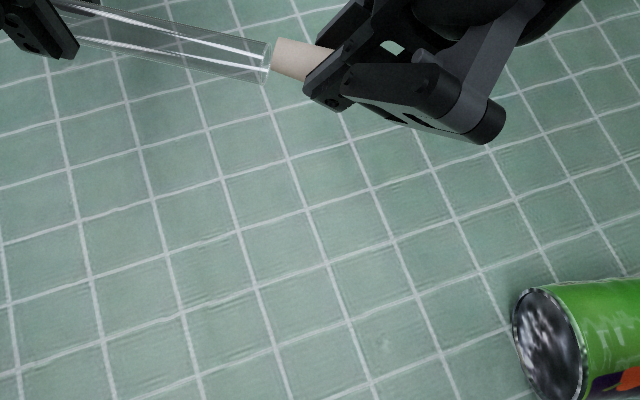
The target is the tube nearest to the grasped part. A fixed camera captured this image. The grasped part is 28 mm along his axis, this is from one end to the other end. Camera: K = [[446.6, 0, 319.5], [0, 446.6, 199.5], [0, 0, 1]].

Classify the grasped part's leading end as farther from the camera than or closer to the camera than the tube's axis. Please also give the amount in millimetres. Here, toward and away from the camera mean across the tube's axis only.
Hard to tell from this view: probably between 1.0 mm farther and 12.0 mm farther. I'd look again from closer, or from another side.

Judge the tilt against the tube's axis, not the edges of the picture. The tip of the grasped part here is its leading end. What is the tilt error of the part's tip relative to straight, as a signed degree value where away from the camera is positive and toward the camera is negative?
-6°

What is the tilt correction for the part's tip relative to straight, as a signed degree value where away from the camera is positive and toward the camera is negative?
+6°

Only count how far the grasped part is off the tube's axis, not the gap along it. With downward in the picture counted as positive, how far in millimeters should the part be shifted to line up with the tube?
+5.8 mm

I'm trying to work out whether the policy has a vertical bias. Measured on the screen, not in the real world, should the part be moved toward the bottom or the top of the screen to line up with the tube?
Bottom

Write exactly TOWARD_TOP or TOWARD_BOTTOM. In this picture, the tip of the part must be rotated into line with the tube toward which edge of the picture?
TOWARD_BOTTOM

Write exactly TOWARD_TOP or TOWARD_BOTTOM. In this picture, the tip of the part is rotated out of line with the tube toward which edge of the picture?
TOWARD_TOP
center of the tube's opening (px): [267, 64]
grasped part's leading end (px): [274, 53]
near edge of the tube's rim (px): [263, 64]
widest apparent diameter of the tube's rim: 38 px
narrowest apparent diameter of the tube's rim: 7 px
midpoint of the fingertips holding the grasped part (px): [333, 68]
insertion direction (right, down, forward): [-0.97, -0.22, 0.02]
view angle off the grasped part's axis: 86 degrees
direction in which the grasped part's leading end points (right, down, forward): [-0.96, -0.26, -0.11]
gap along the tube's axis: 1.7 mm
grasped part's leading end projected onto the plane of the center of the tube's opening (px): [270, 52]
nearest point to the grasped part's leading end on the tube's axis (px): [270, 65]
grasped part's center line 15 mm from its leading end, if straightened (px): [305, 60]
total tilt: 7 degrees
